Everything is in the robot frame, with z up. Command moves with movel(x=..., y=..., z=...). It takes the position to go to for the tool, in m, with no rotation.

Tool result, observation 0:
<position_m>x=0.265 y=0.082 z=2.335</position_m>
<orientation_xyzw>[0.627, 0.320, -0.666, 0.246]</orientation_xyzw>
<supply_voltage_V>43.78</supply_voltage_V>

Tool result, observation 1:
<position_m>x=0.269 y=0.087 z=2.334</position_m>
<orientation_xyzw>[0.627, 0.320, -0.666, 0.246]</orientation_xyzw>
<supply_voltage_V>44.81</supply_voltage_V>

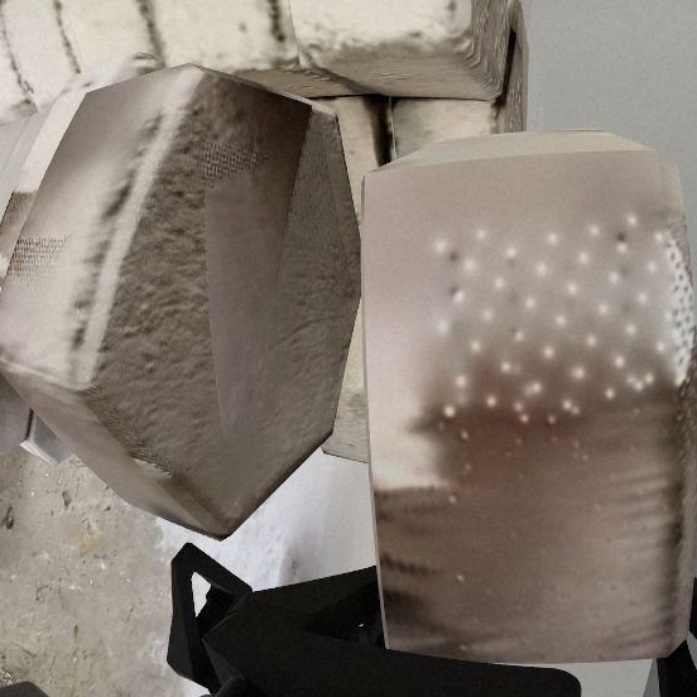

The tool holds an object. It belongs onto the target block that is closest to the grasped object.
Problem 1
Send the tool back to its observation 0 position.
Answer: movel(x=0.265, y=0.082, z=2.335)
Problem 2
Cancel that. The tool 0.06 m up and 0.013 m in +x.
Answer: movel(x=0.282, y=0.087, z=2.394)
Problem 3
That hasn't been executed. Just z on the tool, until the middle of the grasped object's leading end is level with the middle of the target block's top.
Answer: movel(x=0.269, y=0.087, z=2.247)
